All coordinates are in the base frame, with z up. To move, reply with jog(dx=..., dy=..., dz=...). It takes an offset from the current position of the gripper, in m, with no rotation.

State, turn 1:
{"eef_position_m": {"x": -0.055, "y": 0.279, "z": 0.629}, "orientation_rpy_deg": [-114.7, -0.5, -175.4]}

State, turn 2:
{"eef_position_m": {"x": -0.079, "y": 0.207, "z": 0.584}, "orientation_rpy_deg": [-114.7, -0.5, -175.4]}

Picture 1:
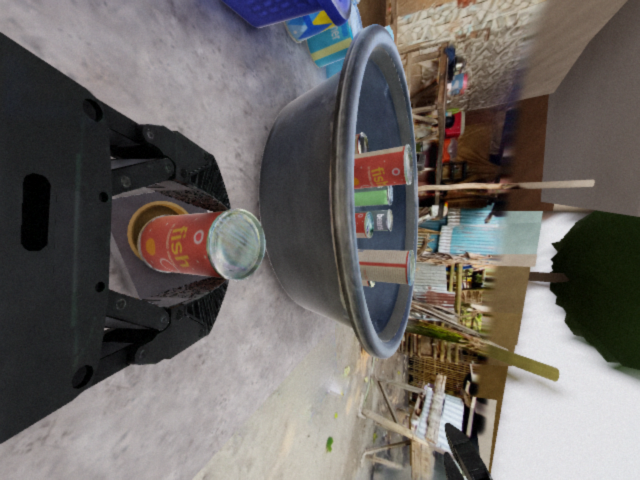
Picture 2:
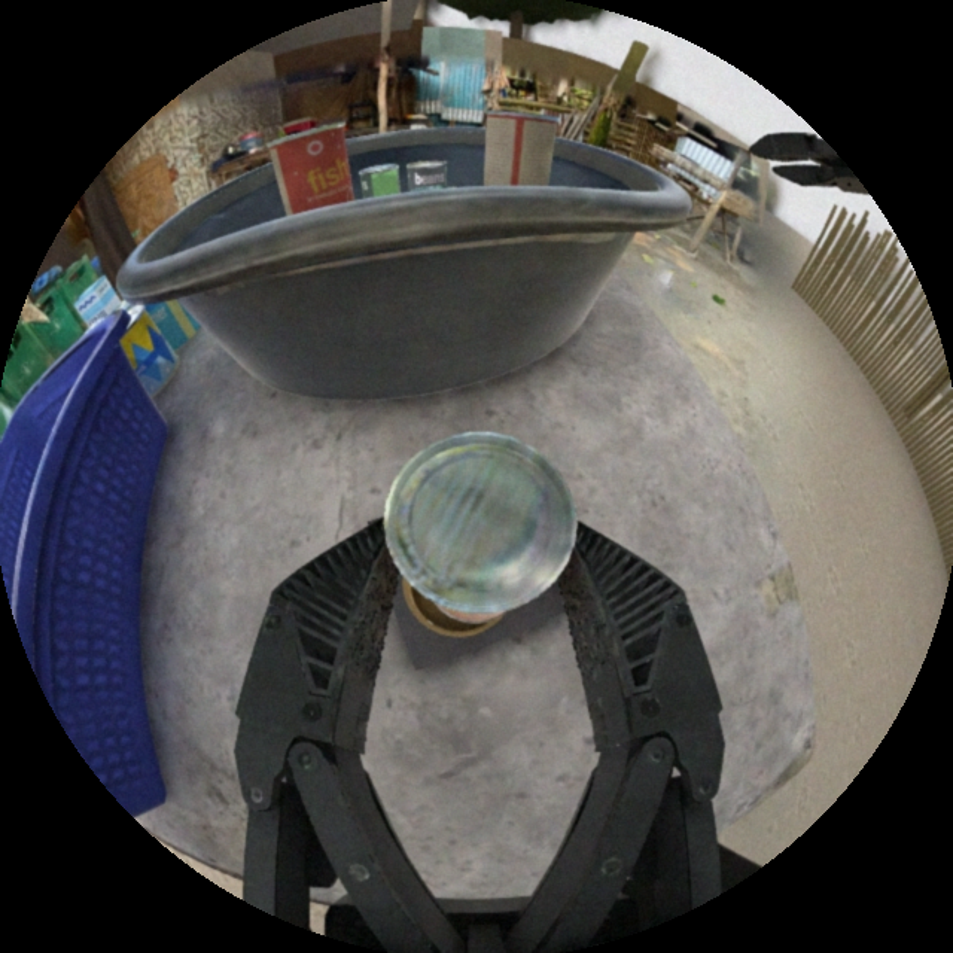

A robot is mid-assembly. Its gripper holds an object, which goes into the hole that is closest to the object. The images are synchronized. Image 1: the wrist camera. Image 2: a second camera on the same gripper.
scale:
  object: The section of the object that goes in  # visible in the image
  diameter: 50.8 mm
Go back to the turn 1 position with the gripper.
jog(dx=0.024, dy=0.072, dz=0.045)
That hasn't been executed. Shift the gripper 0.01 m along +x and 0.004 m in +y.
jog(dx=0.010, dy=0.004, dz=0.000)
